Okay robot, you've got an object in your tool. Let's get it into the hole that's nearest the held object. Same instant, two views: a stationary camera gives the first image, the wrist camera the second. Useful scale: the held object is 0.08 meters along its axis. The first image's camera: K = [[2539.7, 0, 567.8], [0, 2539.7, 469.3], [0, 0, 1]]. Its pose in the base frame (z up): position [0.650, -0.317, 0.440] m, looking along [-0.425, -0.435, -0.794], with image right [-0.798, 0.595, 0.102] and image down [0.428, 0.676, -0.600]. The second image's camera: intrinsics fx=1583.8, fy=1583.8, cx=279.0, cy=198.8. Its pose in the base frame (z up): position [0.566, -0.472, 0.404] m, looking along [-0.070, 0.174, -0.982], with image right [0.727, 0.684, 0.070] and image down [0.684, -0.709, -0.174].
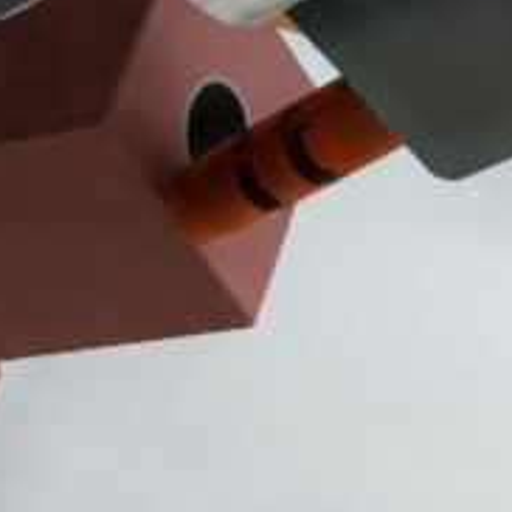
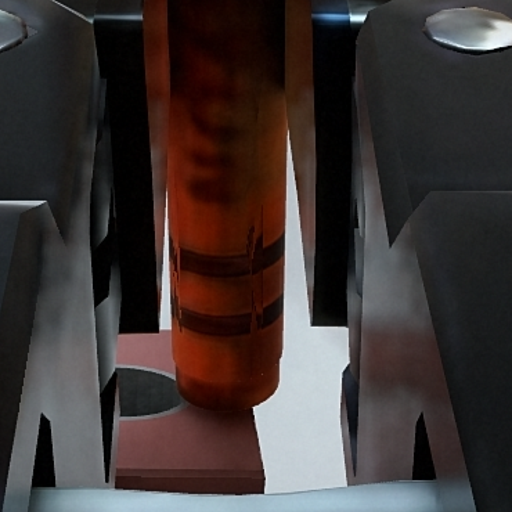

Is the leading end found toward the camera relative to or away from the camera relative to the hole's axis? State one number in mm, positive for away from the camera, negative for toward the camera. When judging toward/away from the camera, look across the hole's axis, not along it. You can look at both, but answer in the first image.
-7.8
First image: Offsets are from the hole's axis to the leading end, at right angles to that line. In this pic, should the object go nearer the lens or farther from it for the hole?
Farther
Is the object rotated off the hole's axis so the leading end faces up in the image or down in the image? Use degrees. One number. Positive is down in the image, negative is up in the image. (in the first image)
15
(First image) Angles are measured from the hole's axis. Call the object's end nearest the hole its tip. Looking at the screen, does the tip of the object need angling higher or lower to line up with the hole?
Higher
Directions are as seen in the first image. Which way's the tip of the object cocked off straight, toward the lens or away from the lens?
Away
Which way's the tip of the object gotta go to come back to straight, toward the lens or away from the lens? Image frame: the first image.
Toward
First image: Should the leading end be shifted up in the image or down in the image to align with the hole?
Up
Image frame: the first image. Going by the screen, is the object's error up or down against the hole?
The error is down on the screen.
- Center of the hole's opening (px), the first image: [218, 138]
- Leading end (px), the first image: [196, 207]
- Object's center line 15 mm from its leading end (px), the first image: [305, 146]
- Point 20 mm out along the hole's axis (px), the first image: [393, 108]
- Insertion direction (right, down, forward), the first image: [-0.90, 0.09, 0.43]
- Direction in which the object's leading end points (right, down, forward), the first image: [-0.76, 0.32, 0.56]
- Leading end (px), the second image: [227, 386]
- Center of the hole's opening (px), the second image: [118, 391]
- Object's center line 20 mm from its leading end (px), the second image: [226, 210]
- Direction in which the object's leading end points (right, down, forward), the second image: [-0.01, 0.81, 0.58]
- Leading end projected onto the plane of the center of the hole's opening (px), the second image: [227, 396]
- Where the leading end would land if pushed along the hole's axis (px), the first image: [187, 208]
